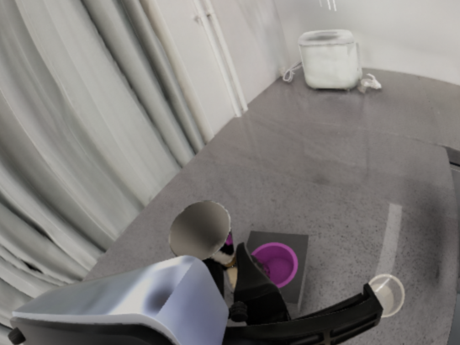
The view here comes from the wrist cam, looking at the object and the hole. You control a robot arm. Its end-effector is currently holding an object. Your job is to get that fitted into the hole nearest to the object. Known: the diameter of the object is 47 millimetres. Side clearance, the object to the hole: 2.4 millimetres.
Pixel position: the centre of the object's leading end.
[247, 276]
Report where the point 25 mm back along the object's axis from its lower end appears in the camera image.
[240, 269]
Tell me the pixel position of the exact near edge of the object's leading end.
[256, 295]
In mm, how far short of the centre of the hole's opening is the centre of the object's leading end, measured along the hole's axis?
Hard to tell at this size: about 9 to 35 mm. A closer look would help.
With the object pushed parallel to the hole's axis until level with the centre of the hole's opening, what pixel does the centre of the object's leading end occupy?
[252, 283]
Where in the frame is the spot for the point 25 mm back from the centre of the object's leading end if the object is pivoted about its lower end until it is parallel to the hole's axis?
[241, 266]
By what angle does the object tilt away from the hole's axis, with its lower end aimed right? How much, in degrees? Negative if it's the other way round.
4
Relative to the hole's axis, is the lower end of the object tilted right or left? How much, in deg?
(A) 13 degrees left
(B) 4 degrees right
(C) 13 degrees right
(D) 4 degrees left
B
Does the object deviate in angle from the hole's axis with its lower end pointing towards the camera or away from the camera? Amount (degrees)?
6 degrees away
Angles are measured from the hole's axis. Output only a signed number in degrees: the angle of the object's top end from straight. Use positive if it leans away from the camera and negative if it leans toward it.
-6
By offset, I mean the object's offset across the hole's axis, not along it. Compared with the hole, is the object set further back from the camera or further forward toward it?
Further forward
